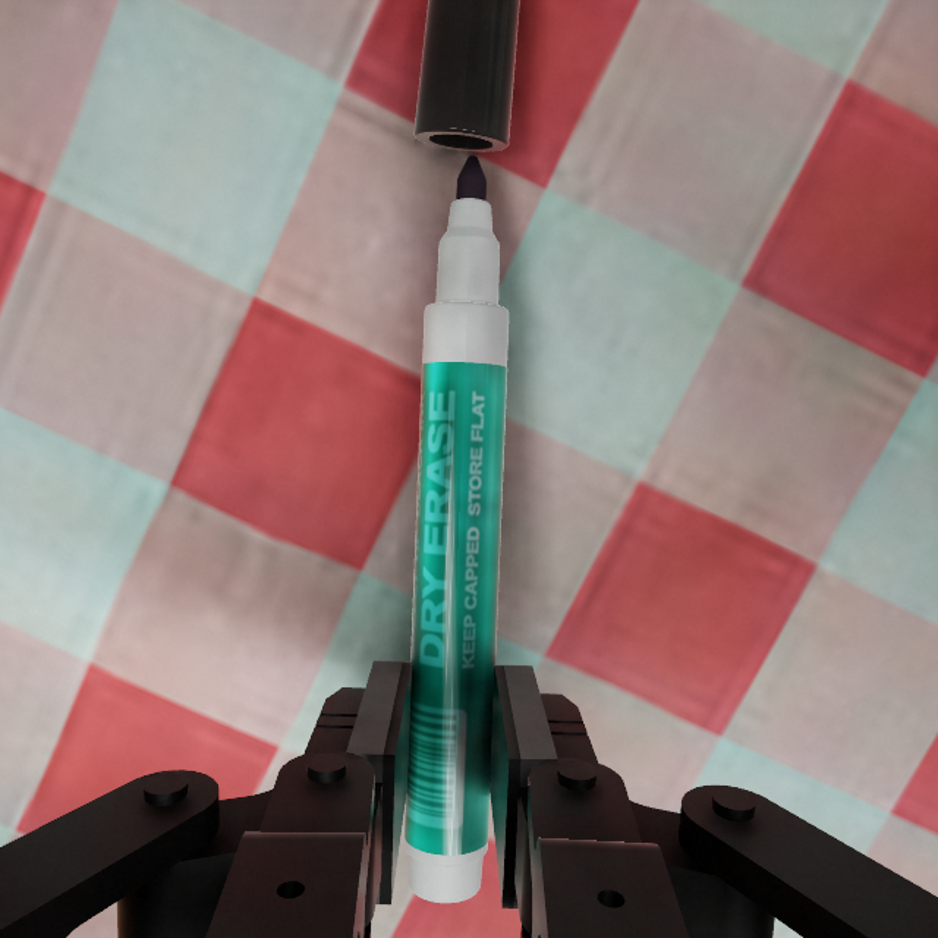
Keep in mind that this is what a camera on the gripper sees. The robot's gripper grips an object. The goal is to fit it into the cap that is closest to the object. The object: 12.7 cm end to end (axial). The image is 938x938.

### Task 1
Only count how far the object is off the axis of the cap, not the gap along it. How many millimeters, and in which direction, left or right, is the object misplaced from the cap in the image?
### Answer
2.3 mm, right

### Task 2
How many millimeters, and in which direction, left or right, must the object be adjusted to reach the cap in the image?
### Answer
2.3 mm, left

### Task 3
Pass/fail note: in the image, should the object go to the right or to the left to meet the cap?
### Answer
To the left

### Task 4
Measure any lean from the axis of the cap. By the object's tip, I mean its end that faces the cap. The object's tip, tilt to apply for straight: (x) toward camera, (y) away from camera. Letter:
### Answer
x

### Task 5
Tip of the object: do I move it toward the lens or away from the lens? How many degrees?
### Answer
Toward the lens, 9.0°

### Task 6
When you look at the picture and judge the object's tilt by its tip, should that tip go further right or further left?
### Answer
The tip should go further right.

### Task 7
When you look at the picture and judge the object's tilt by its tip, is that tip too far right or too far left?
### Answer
The tip is too far left.

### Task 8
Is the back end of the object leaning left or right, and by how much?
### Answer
Right, 3.3°
